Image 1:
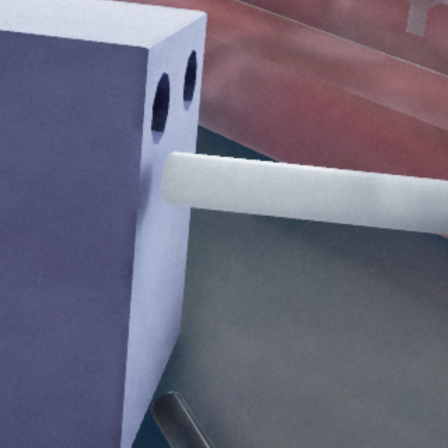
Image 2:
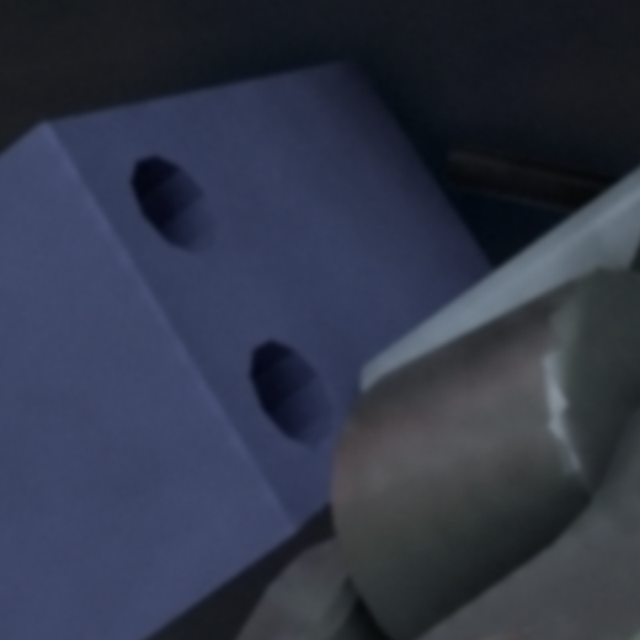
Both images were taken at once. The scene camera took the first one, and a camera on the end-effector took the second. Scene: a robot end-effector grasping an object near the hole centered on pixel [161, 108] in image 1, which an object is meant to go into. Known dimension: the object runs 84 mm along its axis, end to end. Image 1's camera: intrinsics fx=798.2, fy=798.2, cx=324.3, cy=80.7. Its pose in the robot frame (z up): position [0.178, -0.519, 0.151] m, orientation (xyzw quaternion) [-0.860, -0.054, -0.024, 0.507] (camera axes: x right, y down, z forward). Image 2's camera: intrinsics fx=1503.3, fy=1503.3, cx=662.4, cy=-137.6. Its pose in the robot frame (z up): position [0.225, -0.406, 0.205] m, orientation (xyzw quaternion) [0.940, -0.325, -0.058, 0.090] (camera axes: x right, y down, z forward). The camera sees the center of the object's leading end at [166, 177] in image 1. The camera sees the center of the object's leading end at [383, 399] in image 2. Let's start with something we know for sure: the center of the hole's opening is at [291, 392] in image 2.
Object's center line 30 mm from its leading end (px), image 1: [415, 203]
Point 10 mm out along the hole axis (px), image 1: [240, 118]
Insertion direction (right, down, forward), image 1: [-0.99, -0.12, 0.01]
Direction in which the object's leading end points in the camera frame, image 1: [-0.99, -0.10, 0.02]
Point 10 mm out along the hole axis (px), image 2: [386, 323]
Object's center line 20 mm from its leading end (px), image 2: [567, 268]
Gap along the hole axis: 2 mm
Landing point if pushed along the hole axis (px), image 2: [362, 414]
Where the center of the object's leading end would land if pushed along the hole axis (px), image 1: [147, 175]

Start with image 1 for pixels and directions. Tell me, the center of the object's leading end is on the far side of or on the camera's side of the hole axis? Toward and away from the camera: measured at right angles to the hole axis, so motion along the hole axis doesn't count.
Camera's side

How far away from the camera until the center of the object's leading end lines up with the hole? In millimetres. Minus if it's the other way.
+2

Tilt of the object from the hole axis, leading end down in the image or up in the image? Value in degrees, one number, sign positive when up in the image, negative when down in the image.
-0.8

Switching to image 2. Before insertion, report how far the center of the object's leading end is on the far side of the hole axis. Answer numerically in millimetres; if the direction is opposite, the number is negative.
+7
